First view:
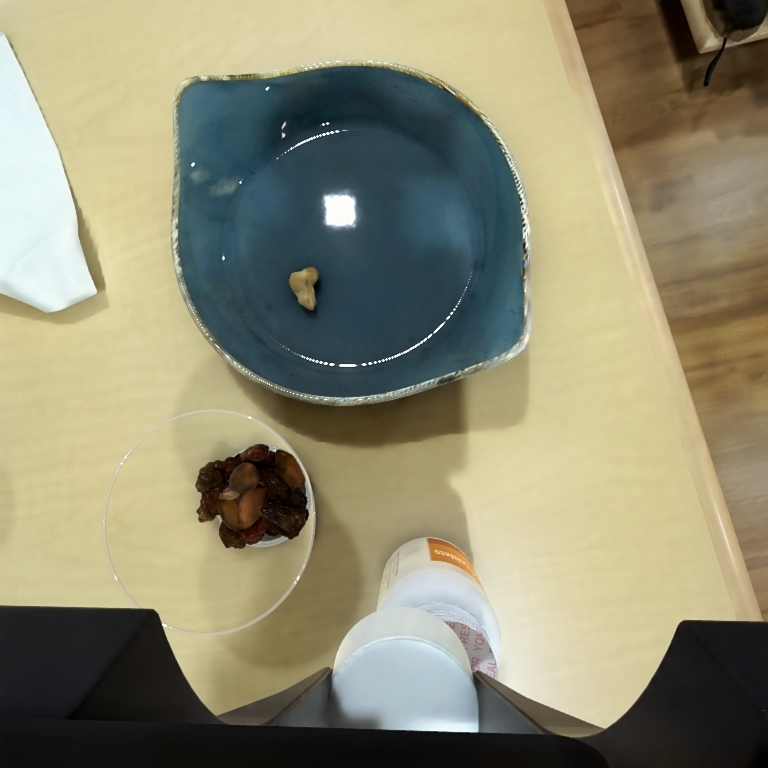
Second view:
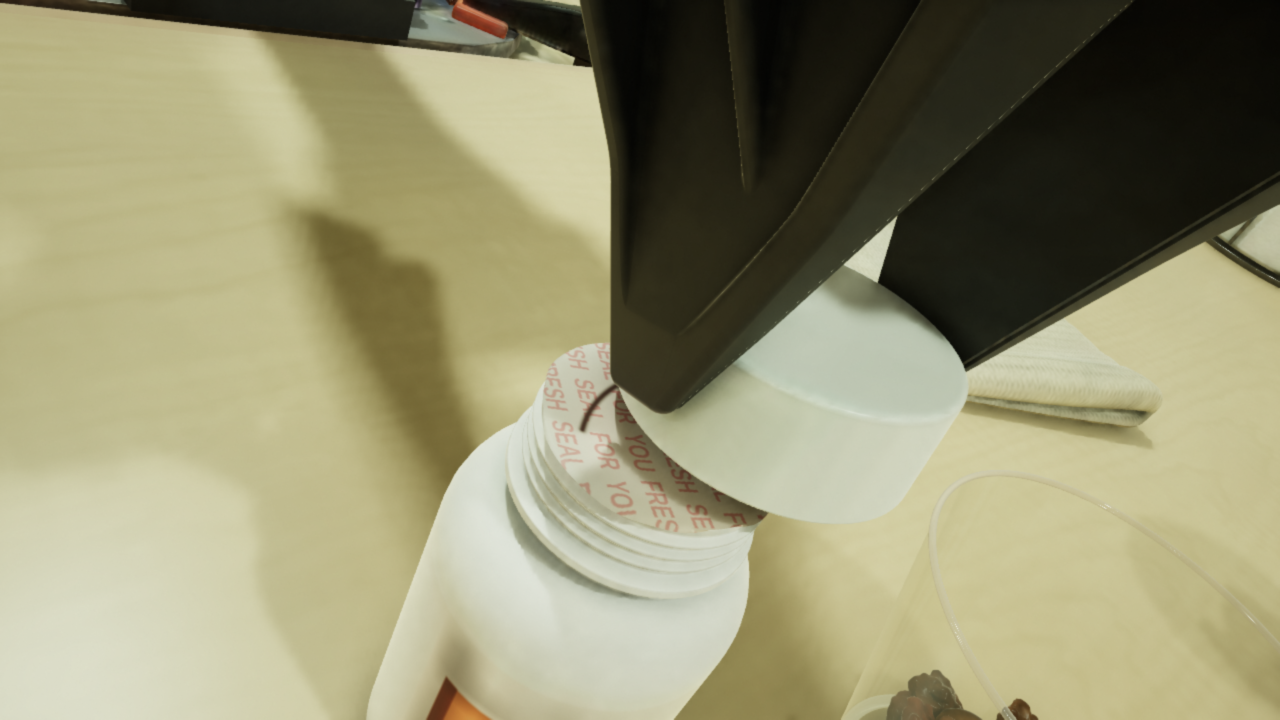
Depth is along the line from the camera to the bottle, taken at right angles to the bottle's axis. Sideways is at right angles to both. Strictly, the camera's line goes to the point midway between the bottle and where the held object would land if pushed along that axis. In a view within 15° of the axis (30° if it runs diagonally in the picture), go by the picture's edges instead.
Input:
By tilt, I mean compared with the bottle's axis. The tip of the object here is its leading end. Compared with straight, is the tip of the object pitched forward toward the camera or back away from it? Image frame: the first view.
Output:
The tip is pitched forward toward the camera.
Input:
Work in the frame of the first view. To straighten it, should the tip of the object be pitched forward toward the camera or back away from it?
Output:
The tip should be pitched back away from the camera.
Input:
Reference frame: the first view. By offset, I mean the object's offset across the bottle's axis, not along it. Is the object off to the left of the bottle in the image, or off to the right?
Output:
It's off to the left.
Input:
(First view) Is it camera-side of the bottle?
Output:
Yes.
